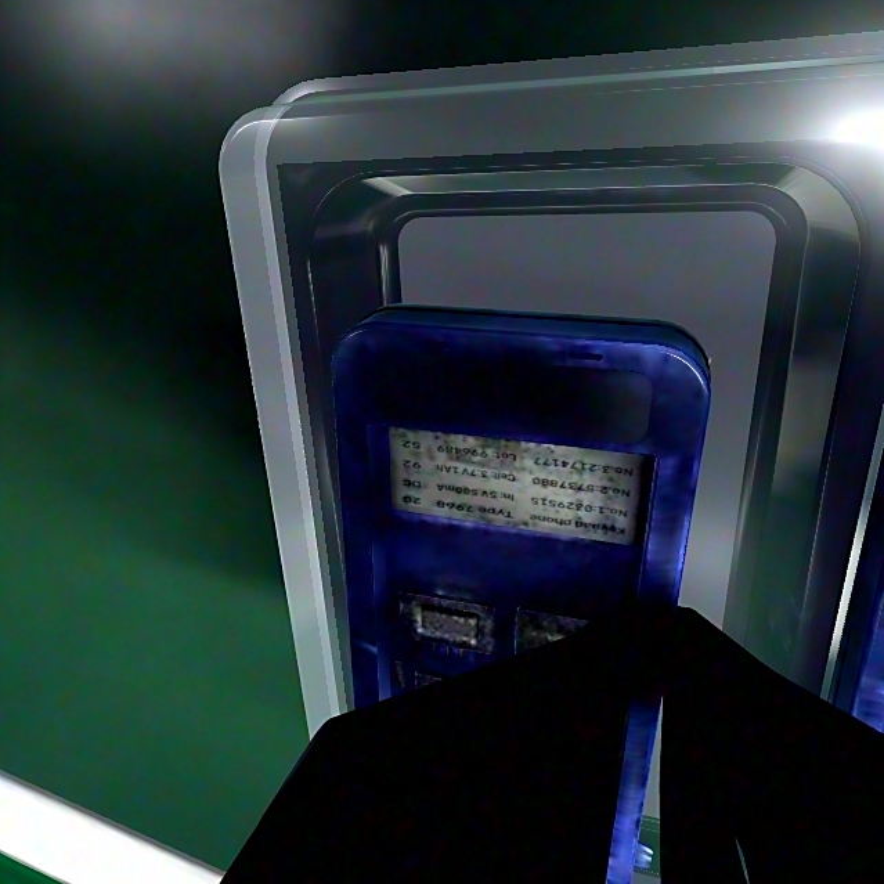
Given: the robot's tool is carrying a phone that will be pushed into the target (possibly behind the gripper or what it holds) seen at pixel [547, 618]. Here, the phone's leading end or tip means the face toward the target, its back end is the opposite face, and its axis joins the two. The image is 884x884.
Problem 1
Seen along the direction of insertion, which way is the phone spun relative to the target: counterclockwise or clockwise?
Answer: It's spun clockwise.
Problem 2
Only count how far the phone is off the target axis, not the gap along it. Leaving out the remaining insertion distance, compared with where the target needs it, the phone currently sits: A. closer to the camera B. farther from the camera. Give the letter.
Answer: B
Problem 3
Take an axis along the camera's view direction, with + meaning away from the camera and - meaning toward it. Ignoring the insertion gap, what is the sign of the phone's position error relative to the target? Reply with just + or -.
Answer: +
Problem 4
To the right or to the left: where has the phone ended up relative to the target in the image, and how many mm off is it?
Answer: To the left, 4 mm
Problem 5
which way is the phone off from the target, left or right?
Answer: left
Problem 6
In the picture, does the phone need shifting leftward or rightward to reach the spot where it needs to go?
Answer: It needs shifting rightward.
